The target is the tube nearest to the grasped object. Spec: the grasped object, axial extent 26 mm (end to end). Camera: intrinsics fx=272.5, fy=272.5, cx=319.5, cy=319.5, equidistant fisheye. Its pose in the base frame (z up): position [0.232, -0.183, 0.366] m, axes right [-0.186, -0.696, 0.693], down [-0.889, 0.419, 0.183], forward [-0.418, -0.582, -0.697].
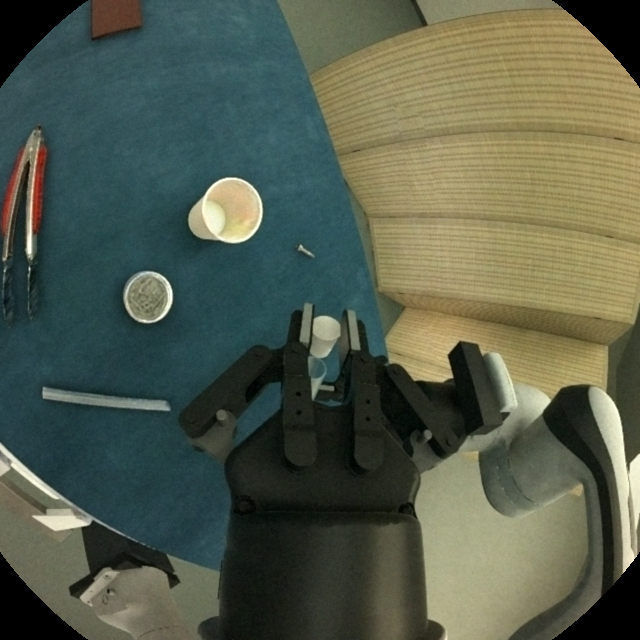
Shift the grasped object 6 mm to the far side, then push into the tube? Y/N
No. That move goes the wrong way. Move the grasped object 6 mm to the near side. Then guide it straight in.

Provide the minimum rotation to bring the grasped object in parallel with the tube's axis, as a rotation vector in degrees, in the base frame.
[1, 0, -2]

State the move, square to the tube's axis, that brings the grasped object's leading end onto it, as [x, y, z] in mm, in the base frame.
[-1.8, 5.4, 3.0]

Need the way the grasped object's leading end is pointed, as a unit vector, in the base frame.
[-0.85, -0.03, -0.53]

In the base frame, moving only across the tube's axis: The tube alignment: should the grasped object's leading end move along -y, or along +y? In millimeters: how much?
5 mm +y
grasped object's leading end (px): [319, 349]
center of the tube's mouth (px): [313, 367]
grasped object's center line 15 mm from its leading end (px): [322, 337]
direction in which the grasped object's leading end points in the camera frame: [-0.18, 0.65, 0.74]
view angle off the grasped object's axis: 36 degrees
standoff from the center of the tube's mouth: 15 mm
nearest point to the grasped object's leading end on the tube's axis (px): [317, 356]
